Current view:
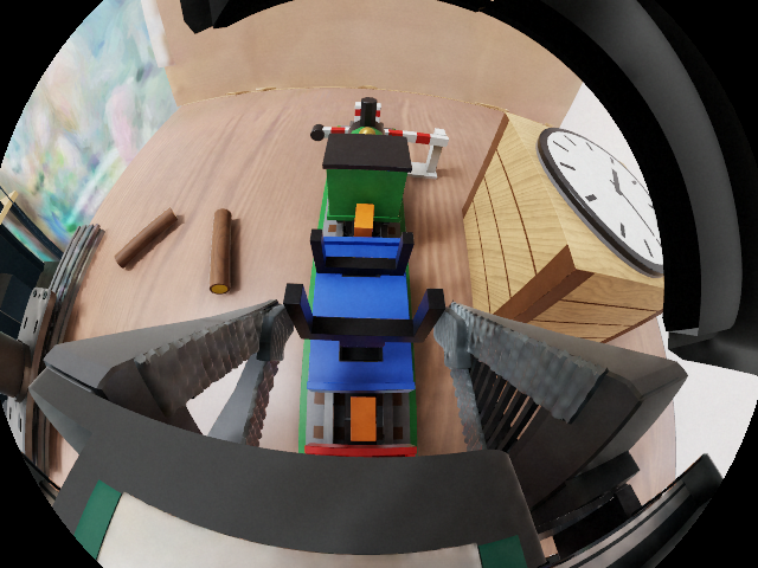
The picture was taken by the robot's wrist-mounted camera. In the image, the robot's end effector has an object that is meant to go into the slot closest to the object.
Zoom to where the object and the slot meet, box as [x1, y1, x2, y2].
[300, 270, 420, 390]
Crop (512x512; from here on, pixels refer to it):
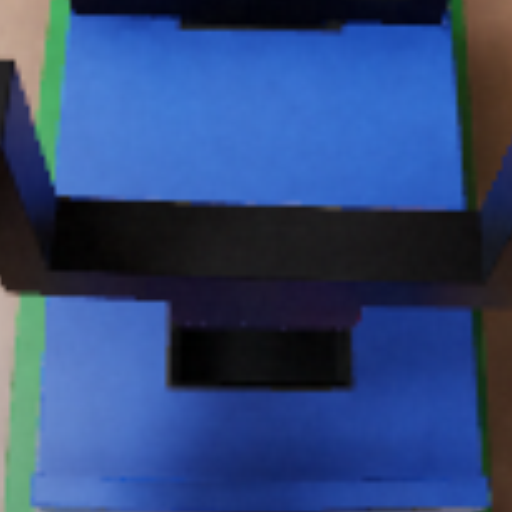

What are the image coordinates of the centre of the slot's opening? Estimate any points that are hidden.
(259, 345)

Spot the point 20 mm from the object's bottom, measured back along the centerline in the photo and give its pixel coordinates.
(269, 228)

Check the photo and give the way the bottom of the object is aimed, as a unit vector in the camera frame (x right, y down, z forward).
[-0.08, 0.52, 0.85]

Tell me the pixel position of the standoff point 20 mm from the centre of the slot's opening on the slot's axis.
(264, 303)

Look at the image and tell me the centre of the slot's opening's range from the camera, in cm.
15.0 cm

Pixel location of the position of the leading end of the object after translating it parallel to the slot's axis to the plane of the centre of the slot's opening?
(259, 346)

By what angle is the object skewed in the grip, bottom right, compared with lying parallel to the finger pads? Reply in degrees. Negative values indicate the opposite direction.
0

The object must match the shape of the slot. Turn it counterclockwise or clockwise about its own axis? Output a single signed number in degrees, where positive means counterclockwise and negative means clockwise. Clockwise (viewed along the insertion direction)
+1

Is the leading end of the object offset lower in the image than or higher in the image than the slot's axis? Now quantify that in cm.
0.01 cm lower

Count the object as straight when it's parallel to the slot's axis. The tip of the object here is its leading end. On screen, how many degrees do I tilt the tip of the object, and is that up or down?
4°, up

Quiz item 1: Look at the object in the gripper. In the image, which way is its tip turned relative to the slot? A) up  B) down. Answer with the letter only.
B
